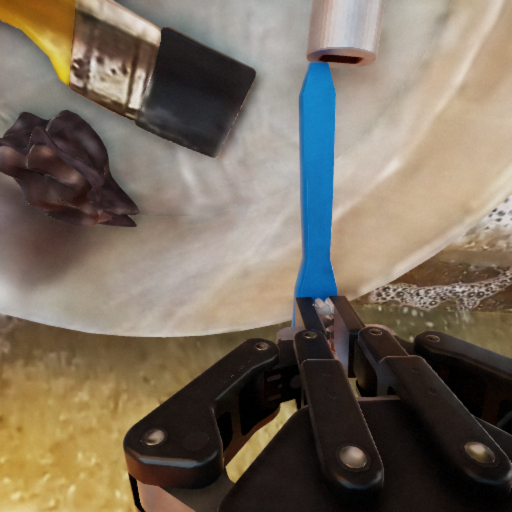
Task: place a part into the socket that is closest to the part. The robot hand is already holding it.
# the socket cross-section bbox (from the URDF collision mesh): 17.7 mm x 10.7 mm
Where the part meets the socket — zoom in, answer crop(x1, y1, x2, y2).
crop(270, 40, 440, 210)
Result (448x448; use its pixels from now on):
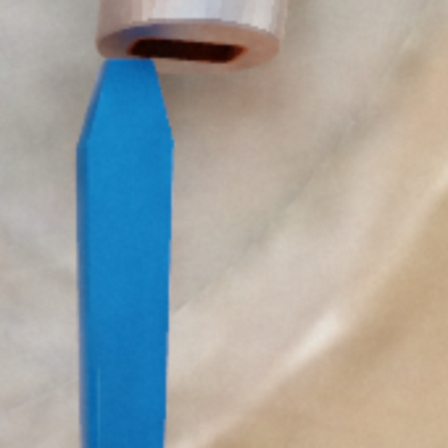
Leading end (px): (125, 63)
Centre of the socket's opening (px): (185, 50)
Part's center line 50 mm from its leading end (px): (123, 366)
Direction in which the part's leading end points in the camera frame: [-0.03, -0.98, -0.21]
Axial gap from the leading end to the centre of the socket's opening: 2.1 mm
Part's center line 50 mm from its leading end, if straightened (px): (91, 365)
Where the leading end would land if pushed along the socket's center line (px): (126, 49)

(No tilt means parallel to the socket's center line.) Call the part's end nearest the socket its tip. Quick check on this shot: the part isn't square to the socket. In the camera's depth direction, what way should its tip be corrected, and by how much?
Toward the camera, 3°

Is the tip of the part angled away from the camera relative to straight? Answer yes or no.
yes

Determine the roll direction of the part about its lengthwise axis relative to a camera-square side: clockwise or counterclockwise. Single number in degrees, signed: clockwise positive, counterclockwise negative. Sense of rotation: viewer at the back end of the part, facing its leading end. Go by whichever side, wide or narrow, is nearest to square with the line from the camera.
16

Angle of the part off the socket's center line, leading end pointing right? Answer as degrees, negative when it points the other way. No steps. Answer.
-7

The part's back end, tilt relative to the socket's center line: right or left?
Right
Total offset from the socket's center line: 9.8 mm
